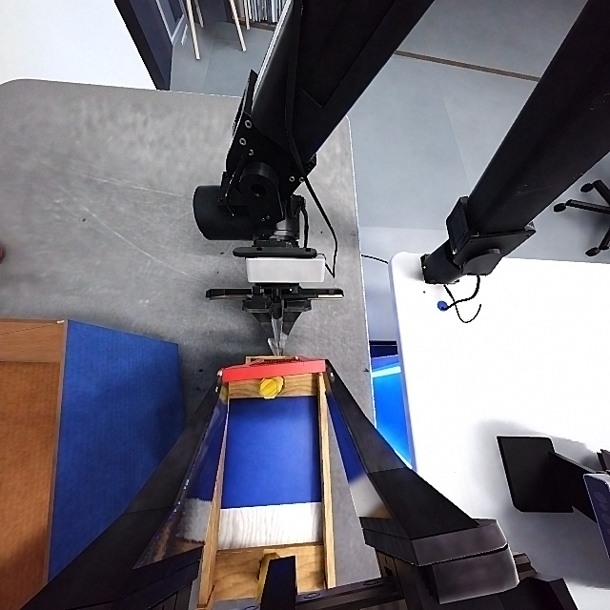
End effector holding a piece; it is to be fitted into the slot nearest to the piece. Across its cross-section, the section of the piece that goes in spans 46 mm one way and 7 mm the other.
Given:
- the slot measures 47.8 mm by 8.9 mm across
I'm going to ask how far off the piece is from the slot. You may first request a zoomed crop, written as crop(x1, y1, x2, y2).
crop(240, 300, 350, 410)
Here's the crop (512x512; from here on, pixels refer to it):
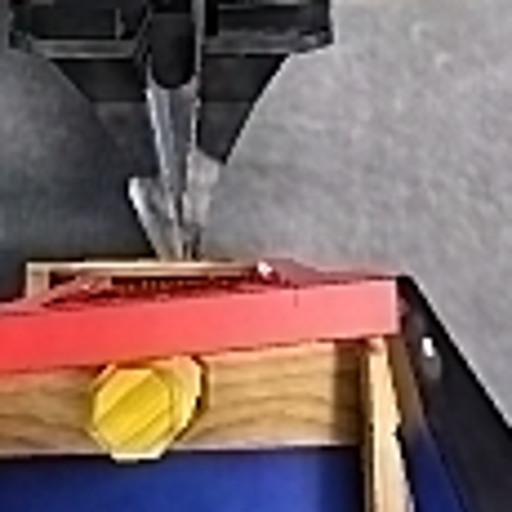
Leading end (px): [186, 283]
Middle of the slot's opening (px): [160, 291]
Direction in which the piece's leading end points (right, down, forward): [-0.09, 0.21, 0.97]
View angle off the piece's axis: 3 degrees
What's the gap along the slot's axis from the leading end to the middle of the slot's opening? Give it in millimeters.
Unclear from nearly end-on: roughly 0 to 18 mm. A look from the side would settle it.
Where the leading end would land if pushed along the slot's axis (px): [188, 284]
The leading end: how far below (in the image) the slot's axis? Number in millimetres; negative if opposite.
-1.6
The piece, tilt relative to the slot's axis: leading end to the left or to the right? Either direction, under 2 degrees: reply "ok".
ok
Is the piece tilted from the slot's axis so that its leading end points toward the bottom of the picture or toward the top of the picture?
Up
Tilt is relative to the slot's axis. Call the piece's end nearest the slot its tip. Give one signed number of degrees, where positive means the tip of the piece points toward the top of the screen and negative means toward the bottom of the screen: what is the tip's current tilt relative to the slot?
5
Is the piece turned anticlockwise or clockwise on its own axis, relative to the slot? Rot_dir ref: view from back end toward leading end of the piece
Anticlockwise
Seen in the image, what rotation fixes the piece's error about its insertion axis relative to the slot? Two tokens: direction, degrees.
clockwise 4
